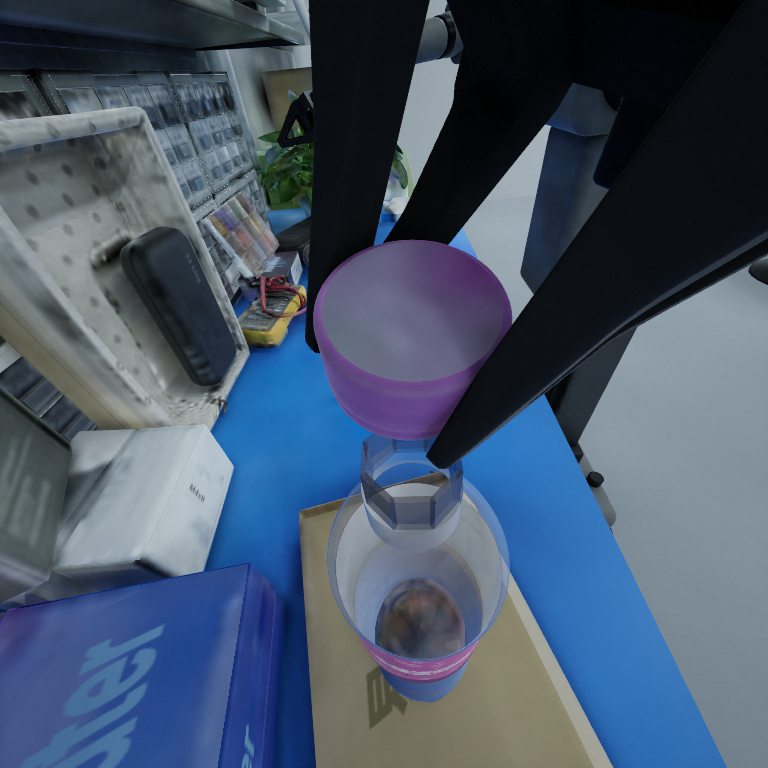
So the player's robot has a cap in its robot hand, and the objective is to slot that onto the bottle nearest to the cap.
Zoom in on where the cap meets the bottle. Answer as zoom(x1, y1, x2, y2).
zoom(180, 180, 570, 570)
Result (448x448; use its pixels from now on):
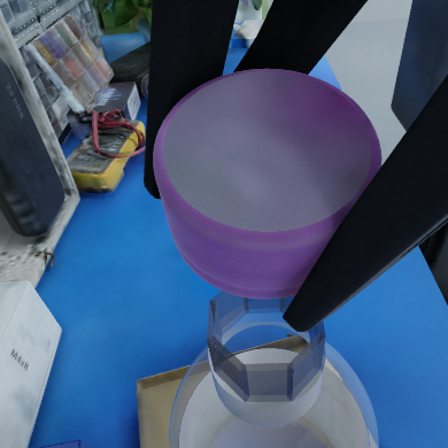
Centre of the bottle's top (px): (264, 316)
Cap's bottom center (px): (262, 212)
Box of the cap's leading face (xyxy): [171, 142, 355, 299]
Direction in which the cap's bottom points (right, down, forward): [0.04, 0.47, 0.88]
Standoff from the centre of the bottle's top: 25 mm
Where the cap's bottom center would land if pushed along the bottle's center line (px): (265, 303)
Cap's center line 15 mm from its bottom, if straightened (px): (258, 128)
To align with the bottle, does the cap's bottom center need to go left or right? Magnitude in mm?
0 mm
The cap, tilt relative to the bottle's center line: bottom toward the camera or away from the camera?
Away
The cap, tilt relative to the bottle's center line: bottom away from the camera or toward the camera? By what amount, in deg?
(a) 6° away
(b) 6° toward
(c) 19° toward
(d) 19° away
d
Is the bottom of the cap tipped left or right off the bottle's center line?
Left
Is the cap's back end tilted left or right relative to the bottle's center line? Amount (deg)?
Right, 3°
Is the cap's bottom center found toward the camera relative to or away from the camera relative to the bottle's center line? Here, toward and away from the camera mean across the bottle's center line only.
Away
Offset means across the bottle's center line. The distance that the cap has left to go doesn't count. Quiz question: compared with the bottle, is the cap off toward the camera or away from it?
Away from it
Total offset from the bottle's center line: 3 mm
